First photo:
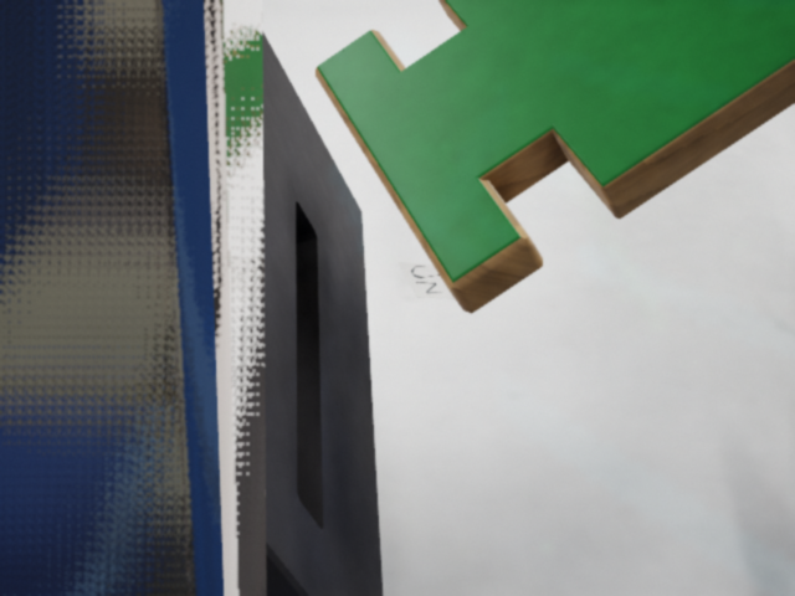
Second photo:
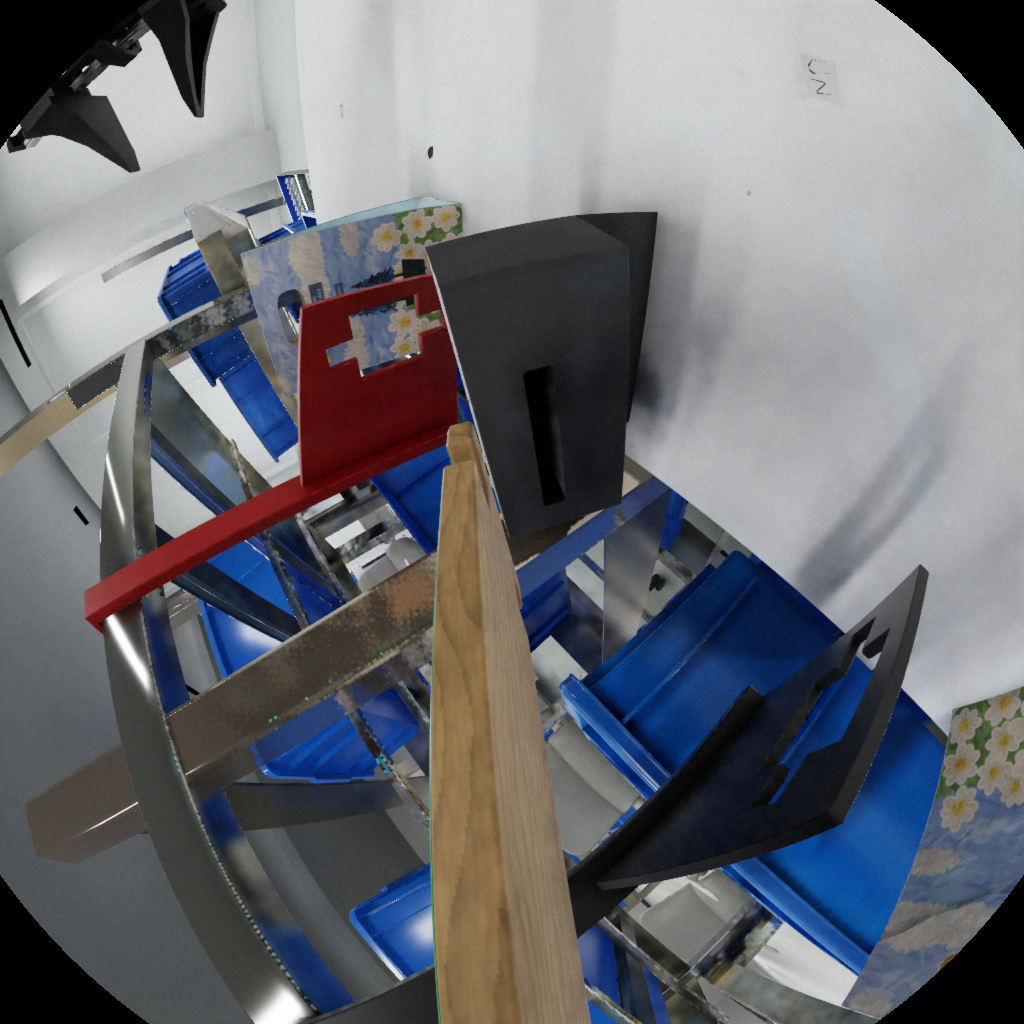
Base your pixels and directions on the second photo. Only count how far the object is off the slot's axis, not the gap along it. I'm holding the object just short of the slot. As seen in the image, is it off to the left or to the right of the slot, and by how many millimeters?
To the left, 29.2 mm
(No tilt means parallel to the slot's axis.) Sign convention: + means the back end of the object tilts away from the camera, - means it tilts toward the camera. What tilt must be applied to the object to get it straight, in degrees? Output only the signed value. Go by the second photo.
+18
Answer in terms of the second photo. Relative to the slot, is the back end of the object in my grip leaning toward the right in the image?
No
